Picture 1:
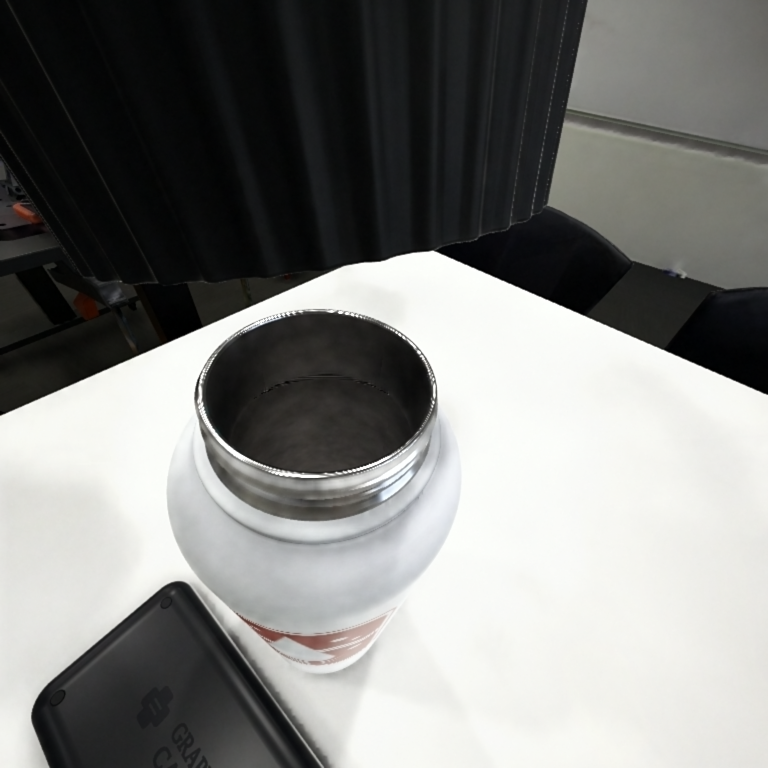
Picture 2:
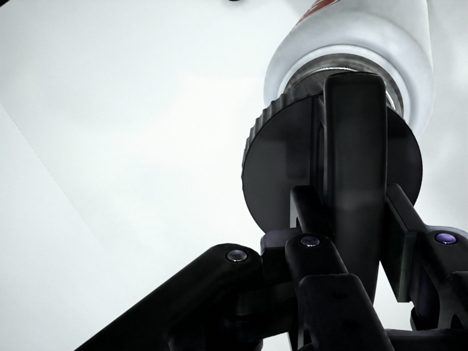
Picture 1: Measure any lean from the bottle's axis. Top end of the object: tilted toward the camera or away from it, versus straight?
Away
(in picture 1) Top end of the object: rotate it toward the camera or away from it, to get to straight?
Toward
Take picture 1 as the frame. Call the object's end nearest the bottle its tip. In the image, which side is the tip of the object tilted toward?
Right
